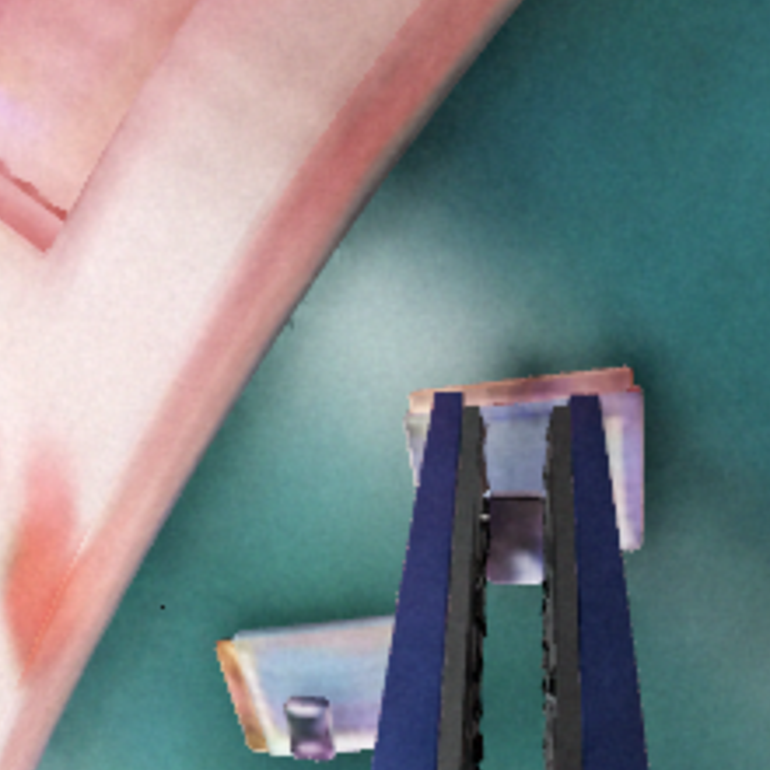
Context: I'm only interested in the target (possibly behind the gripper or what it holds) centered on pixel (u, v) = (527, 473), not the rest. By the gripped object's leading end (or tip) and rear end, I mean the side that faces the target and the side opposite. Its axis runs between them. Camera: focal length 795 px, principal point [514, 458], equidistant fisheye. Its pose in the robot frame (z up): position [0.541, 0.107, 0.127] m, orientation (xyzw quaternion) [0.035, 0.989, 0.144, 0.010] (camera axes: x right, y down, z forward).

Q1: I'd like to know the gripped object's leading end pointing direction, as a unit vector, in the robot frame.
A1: [0.00, -0.01, -1.00]

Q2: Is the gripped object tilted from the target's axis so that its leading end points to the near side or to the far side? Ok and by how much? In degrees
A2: Can't tell exactly from this view: somewhere between 26° to the near side and 7° to the far side. I'd look again from closer, or from another side.

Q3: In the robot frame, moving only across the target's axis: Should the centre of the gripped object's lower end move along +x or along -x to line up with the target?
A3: -x

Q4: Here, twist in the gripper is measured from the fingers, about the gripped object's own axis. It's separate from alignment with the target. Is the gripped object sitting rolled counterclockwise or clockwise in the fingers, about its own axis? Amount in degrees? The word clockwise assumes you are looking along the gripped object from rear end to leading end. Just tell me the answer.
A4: 0°

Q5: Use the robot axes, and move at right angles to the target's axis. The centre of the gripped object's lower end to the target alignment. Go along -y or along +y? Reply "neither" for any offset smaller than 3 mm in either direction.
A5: -y

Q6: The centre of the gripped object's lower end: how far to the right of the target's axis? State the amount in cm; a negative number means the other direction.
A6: -0.17

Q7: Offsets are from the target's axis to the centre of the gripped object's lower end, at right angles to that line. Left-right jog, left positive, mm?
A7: -1.7 mm

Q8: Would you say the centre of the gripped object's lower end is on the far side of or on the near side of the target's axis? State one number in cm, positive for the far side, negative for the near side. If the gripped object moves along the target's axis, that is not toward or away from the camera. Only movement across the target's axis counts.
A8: 0.45

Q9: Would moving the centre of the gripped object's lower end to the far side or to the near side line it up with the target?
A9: Near side

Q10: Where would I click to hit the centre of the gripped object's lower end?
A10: [515, 534]

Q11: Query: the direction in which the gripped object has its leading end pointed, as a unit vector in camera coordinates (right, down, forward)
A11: [0.01, -0.29, 0.96]

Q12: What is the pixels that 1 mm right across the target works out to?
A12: 6.2

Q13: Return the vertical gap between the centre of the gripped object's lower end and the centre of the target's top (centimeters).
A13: 1.54 cm

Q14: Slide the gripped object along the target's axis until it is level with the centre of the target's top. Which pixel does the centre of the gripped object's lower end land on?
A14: [516, 499]
